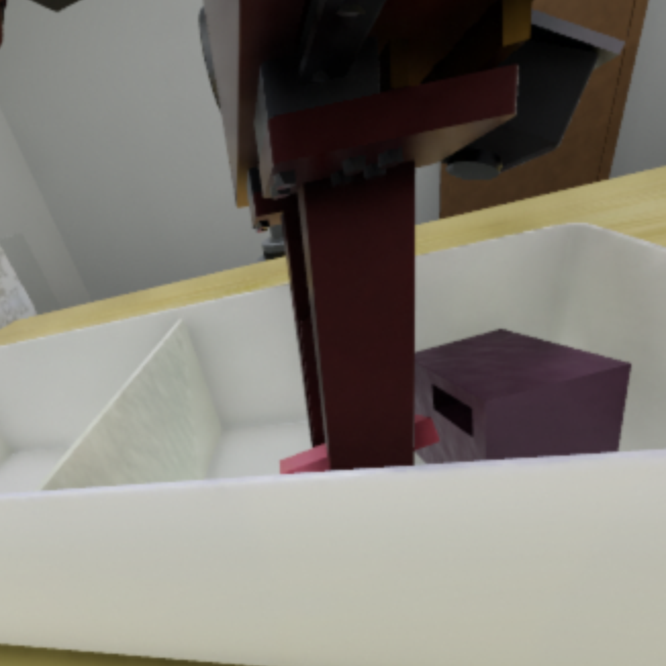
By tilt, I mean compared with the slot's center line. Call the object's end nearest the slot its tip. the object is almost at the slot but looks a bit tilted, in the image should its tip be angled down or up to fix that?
its tip should be angled down.
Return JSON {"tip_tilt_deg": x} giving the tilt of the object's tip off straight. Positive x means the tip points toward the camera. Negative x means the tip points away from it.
{"tip_tilt_deg": 4}
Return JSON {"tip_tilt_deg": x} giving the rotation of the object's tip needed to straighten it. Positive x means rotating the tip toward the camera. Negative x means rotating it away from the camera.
{"tip_tilt_deg": -4}
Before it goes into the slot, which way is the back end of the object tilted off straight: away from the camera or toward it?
The back end is tilted 4° away from the camera.
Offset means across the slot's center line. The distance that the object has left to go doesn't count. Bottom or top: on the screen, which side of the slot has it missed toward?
bottom
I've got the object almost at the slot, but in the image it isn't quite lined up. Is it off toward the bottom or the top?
bottom
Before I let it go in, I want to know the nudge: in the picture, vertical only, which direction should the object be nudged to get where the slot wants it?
Up
